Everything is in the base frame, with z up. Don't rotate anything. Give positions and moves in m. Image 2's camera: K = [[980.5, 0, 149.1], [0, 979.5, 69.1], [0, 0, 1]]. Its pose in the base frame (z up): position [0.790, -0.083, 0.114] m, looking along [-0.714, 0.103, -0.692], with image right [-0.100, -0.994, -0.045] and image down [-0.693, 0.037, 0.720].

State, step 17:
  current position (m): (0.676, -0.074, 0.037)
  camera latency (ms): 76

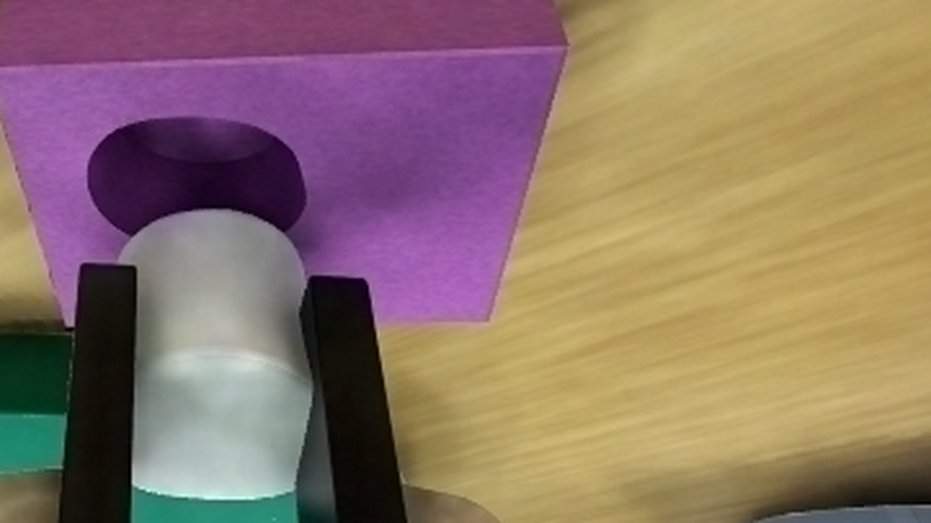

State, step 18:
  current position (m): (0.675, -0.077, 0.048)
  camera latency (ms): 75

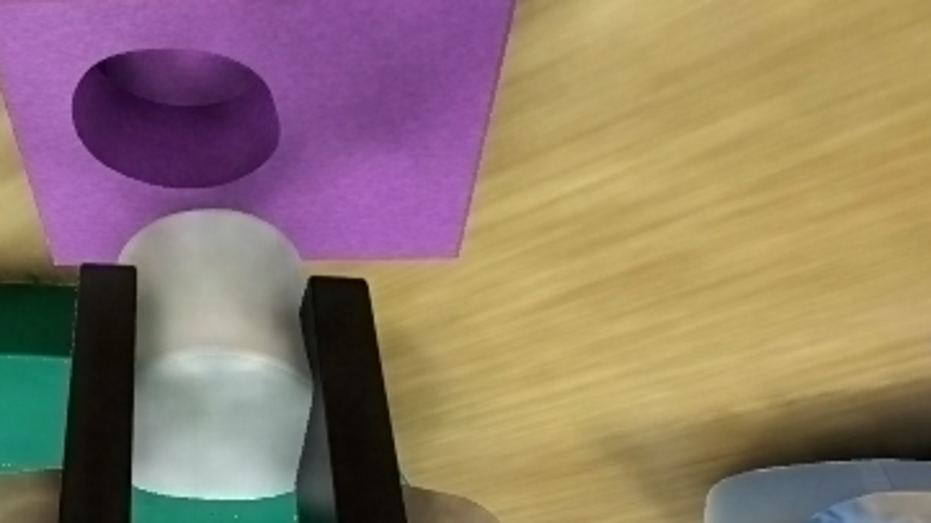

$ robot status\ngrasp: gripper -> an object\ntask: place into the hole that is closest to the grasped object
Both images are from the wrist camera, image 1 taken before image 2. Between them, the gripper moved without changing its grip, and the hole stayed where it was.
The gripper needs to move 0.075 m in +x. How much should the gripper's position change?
(0.075, 0.000, 0.000)
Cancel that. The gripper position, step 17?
(0.676, -0.074, 0.037)
